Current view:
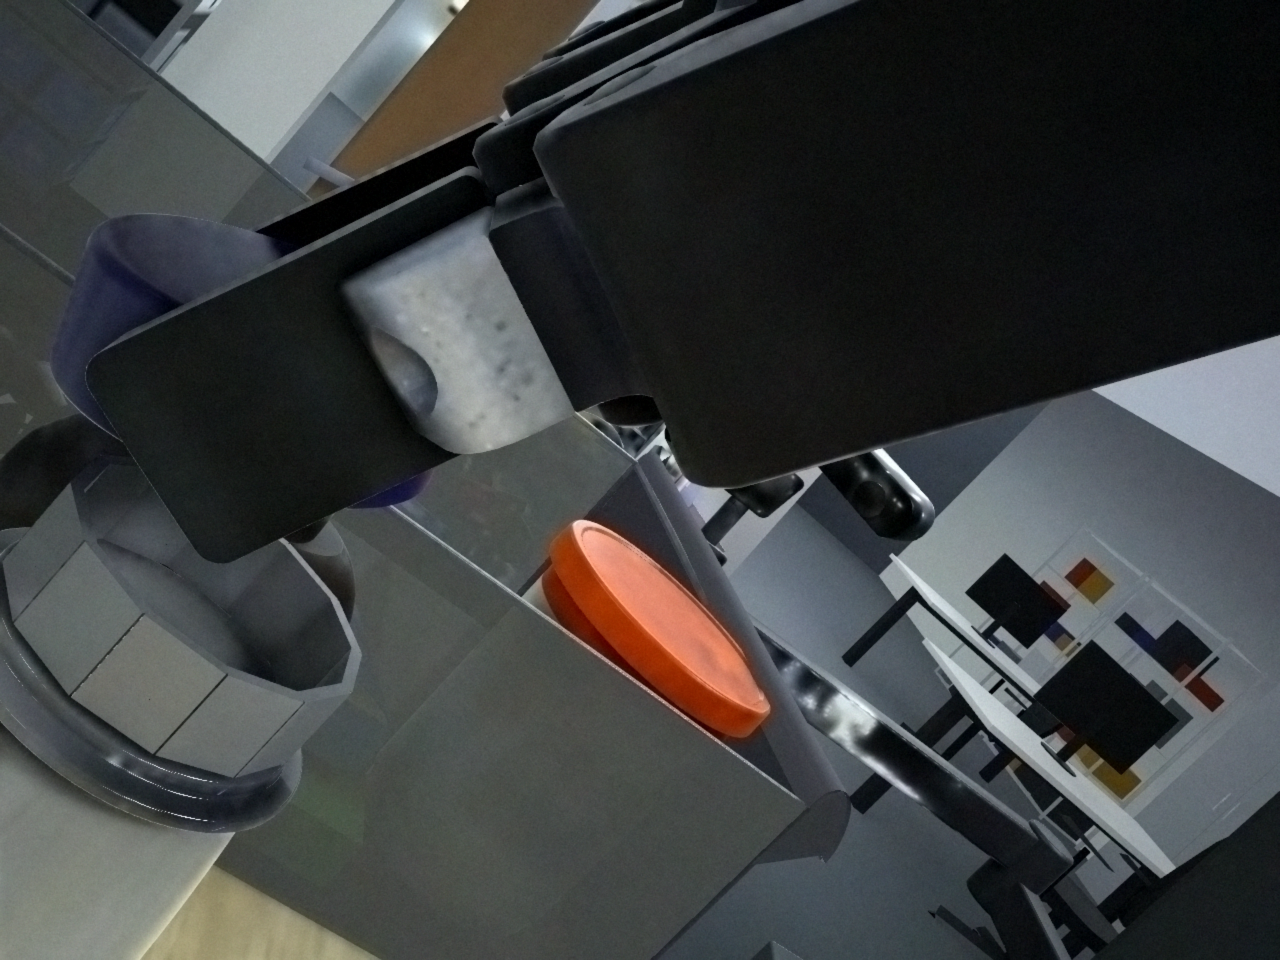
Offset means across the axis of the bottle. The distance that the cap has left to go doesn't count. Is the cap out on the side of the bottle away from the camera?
Yes

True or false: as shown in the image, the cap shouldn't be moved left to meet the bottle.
True

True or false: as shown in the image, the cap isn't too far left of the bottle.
False

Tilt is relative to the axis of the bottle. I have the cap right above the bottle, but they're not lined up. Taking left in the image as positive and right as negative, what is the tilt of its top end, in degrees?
19°

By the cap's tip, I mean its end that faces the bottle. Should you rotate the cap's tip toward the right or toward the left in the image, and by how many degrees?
Toward the left, 19°

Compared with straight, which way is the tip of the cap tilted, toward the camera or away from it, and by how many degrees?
Away from the camera, 5°

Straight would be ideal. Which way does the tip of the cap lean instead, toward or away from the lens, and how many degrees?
Away from the lens, 5°
